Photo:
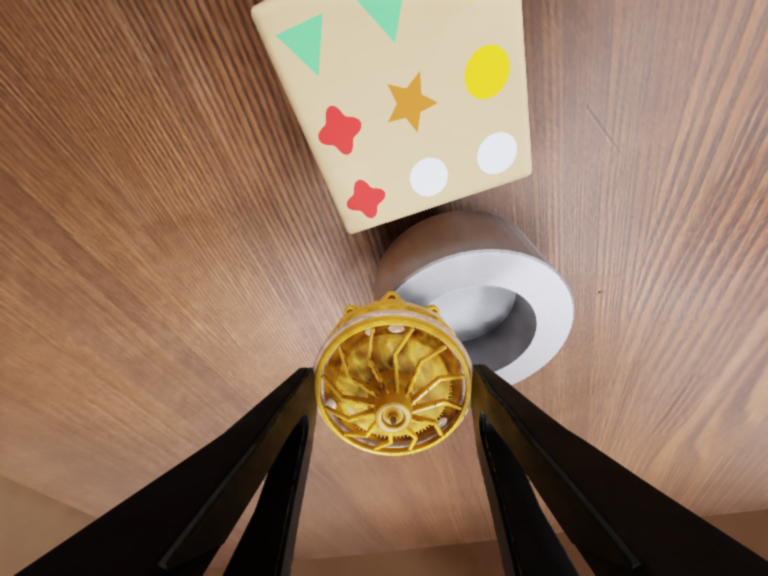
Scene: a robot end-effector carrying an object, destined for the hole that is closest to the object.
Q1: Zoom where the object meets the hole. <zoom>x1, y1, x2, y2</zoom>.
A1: <zoom>130, 136, 570, 576</zoom>
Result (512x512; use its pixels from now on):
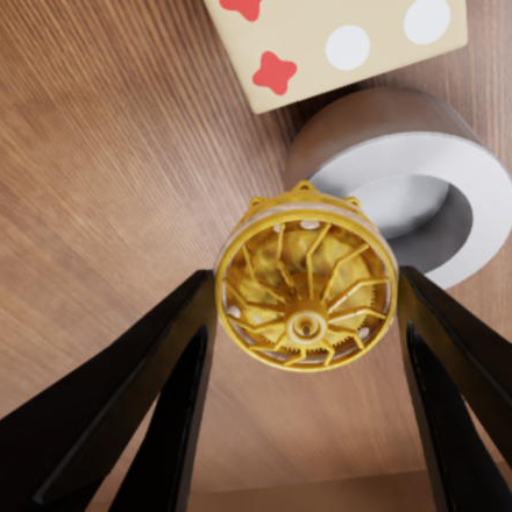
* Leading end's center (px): (304, 253)
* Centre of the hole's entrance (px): (397, 234)
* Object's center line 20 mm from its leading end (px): (305, 288)
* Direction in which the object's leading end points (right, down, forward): [0.01, -0.28, 0.96]
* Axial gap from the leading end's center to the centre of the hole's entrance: 10.0 mm
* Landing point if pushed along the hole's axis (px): (303, 231)
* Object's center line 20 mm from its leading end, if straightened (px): (306, 306)

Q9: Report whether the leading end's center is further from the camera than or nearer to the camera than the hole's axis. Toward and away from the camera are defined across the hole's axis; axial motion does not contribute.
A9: Nearer

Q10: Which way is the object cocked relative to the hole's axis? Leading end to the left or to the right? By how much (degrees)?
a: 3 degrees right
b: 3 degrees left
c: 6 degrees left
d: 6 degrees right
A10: b

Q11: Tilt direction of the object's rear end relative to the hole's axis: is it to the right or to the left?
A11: Right

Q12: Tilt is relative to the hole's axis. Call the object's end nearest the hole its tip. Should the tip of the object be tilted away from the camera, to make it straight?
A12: No

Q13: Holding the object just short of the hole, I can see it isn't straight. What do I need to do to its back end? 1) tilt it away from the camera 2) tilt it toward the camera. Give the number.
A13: 1
